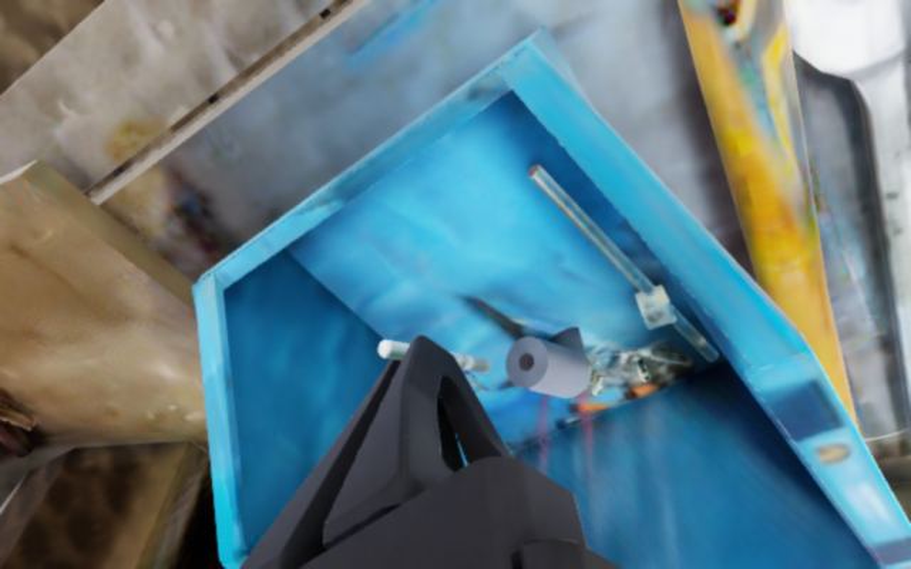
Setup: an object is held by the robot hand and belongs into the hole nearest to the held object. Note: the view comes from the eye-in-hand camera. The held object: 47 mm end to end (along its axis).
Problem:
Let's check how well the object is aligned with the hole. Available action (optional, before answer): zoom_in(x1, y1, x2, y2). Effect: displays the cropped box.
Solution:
zoom_in(430, 300, 580, 450)
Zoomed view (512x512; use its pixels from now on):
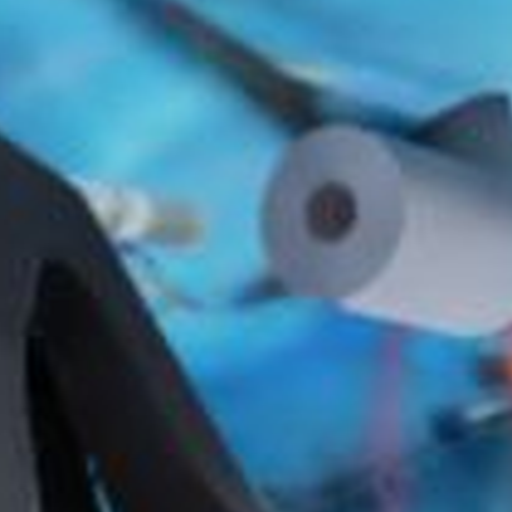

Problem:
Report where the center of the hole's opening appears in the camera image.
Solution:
[331, 212]

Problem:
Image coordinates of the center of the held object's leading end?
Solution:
[190, 226]

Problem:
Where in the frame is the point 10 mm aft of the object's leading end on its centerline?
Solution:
[126, 215]

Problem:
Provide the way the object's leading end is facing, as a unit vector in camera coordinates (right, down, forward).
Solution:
[0.63, 0.20, 0.75]

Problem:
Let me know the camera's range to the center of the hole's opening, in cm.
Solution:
21.7 cm

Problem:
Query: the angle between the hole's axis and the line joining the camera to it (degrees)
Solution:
36 degrees

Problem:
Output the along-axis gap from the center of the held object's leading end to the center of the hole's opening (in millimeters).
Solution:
19 mm

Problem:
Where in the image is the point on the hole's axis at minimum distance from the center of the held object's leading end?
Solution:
[219, 180]

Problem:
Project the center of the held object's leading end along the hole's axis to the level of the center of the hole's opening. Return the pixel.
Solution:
[303, 255]

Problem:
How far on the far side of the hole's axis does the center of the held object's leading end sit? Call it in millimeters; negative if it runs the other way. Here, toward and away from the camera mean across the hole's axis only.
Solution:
2

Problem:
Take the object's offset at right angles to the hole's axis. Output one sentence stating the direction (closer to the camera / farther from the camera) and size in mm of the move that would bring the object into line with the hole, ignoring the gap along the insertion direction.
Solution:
Move it 2 mm closer to the camera.
